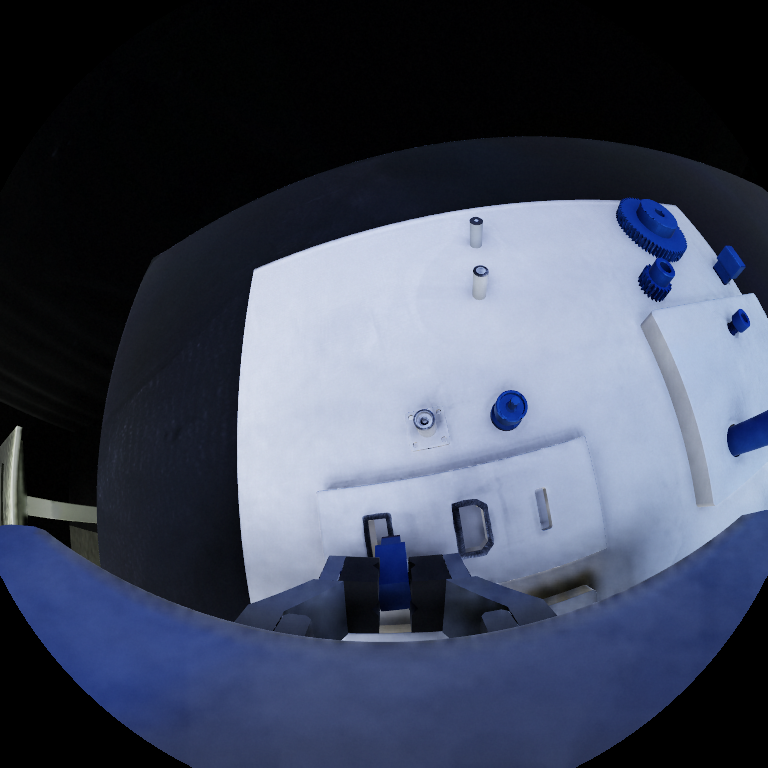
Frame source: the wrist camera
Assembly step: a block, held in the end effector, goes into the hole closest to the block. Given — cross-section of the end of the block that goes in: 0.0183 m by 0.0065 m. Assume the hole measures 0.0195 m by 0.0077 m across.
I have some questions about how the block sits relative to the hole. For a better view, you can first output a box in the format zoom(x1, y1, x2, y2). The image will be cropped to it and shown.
zoom(330, 490, 470, 630)
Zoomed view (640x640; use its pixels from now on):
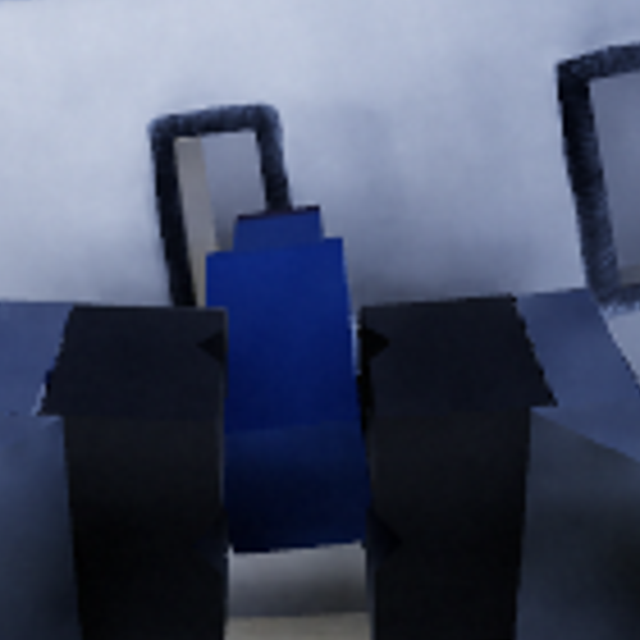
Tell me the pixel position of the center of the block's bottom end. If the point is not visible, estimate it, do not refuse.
[294, 312]
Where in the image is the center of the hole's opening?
[228, 240]
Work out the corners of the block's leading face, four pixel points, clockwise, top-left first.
[235, 215], [320, 204], [350, 402], [269, 412]
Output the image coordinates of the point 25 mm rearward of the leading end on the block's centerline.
[295, 477]
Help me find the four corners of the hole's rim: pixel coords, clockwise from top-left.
[170, 138], [256, 128], [287, 340], [200, 347]
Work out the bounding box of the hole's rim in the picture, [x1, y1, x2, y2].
[170, 128, 287, 347]
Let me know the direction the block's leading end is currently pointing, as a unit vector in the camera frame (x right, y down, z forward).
[0.03, 0.14, 0.99]
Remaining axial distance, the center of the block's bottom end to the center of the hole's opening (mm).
10.8 mm
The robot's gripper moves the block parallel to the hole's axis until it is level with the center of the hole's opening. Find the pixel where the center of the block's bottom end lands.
[317, 287]
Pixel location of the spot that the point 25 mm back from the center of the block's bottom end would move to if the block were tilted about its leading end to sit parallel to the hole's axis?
[217, 391]
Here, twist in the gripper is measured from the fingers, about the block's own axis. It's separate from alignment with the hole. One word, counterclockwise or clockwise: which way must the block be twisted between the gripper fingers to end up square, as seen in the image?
clockwise
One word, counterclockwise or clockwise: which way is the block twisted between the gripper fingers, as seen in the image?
counterclockwise
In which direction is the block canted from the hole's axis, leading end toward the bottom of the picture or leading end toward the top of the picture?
Up
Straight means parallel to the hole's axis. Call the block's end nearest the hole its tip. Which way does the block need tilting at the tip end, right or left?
Right
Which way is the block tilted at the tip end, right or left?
Left
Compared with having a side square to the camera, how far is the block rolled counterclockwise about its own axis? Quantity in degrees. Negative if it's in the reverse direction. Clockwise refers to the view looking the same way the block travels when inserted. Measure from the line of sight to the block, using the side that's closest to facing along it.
7
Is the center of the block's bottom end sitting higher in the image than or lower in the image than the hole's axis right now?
Lower
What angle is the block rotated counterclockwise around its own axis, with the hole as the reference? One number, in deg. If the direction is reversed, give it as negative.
-2
